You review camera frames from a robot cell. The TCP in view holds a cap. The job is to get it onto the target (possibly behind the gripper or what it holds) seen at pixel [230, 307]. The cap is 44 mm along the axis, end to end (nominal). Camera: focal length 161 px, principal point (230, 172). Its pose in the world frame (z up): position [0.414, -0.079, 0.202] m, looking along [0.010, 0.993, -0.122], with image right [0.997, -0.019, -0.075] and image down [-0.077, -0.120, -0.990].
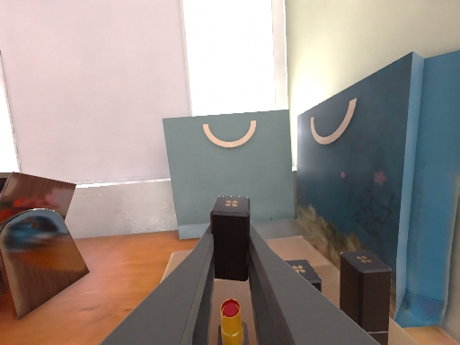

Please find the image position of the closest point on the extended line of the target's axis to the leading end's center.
(226, 267)
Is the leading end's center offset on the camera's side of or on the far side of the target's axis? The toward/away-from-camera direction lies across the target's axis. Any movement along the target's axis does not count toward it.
far side
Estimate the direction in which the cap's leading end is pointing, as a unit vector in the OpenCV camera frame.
[0.01, 0.95, 0.30]
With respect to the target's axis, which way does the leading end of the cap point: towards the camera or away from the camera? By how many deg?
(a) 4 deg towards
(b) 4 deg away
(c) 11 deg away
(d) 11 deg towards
c
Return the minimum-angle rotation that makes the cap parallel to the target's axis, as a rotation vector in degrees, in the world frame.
[-10, -4, 0]
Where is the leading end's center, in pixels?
(231, 265)
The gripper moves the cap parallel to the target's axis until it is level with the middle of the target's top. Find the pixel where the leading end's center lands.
(234, 304)
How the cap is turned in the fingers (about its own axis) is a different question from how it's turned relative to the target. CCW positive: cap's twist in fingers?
-7°
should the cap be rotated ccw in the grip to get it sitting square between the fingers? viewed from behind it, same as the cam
yes
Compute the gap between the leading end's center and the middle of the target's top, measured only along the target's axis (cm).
2.86 cm
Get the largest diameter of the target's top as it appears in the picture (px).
21 px
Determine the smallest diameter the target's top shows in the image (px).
19 px
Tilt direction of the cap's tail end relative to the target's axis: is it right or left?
right
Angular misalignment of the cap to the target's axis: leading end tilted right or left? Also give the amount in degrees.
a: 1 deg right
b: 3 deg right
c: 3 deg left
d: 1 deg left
c
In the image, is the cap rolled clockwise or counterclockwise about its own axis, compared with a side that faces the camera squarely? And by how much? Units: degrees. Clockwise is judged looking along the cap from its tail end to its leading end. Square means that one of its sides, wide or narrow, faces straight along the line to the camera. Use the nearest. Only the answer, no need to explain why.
clockwise, 6 deg
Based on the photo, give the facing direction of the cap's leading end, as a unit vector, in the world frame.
[-0.06, 0.18, -0.98]
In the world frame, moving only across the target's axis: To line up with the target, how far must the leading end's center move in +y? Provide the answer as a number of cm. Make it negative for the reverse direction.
-0.18
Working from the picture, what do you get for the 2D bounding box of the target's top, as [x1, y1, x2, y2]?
[220, 298, 240, 318]
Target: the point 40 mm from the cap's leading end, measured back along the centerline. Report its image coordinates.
(231, 209)
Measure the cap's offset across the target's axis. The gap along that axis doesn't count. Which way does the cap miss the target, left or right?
right
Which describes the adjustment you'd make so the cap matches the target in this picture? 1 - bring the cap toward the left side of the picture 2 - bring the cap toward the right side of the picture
1
